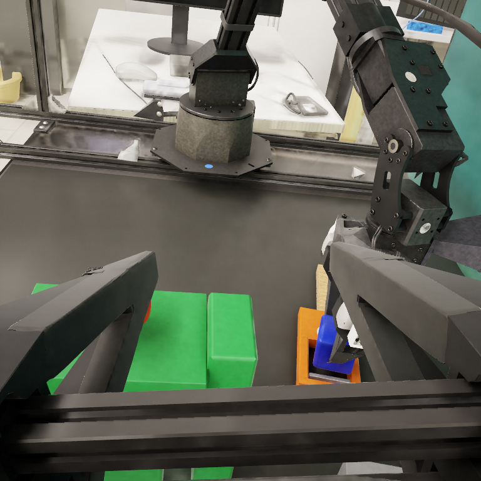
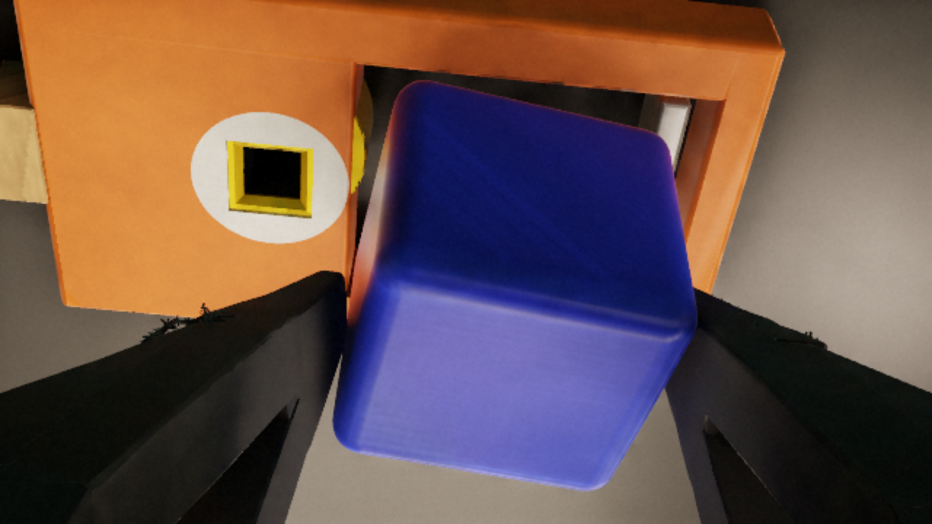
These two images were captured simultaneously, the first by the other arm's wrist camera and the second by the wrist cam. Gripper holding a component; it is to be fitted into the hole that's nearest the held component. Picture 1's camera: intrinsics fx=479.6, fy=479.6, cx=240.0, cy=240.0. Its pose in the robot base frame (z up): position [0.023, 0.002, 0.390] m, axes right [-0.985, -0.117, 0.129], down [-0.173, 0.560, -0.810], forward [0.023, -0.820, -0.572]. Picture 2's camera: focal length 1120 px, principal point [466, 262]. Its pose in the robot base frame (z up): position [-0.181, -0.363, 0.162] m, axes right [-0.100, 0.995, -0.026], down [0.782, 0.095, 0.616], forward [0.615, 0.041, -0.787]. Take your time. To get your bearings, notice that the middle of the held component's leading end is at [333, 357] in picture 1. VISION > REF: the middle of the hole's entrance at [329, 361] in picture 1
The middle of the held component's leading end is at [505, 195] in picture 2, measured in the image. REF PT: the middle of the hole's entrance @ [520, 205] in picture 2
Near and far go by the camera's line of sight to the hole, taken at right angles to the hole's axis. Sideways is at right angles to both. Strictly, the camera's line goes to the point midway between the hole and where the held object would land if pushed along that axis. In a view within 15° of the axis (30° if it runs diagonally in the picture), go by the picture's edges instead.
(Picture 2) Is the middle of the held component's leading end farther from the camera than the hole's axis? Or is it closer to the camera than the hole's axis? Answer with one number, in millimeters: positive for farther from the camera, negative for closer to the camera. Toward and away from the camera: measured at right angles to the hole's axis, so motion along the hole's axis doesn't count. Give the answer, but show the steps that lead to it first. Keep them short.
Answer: Picture 2: leading end at [505, 195], hole at [520, 205]
Picture 1: leading end at [333, 357], hole at [329, 361]
Let g be the gap along the axis, d the offset away from picture 2's camera, and s the offset to the right in picture 2
s ≈ -2.3 mm
In picture 2 it looks -1.5 mm out along the axis: 0.58 g + 0.82 d + 0.01 s = -1.5
In picture 1 it looks 5.1 mm out along the axis: 0.7 g - 0.29 d - 0.66 s = 5.1
Solving: g = 3.4 mm, d = -4.2 mm
Answer: -4.2
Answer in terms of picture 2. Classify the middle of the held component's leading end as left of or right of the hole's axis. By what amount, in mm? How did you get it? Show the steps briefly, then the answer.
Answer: Leading end at [505, 195], hole at [520, 205]
Gap along the axis ≈ 3.4 mm
Pushed straight in, it lands at [505, 183]
Its miss has a component of 14.2 px left
Scale that way ≈ 6.29 px/mm
Offset = 14.2 / 6.29 = 2.3 mm
Answer: left, 2.3 mm
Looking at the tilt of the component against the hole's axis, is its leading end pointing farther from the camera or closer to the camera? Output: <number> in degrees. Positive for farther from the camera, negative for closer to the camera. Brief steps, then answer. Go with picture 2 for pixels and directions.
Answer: If it were straight, the component would be seen about 35° from end-on
It's seen about 40° from end-on
Its rear end leans 40 - 35 = 5° farther from the camera, so its leading end points closer to the camera
Answer: -5
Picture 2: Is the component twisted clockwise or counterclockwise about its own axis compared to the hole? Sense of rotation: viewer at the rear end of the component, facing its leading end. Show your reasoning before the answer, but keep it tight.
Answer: Across its leading end, its midline runs from [382, 169] to [625, 220]
Matched to the hole, that would run from [380, 183] to [629, 206]
So it's rolled about 8° clockwise
Answer: clockwise
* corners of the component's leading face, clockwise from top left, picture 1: [318, 340], [353, 347], [350, 376], [313, 367]
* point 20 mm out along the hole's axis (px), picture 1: [333, 348]
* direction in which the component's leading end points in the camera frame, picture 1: [-0.03, 0.82, 0.57]
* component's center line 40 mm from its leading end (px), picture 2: [505, 394]
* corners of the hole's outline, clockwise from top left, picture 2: [353, 63], [723, 100], [661, 325], [343, 295]
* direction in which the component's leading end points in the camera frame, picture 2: [0.03, -0.69, 0.72]
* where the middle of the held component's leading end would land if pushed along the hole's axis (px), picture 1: [332, 359]
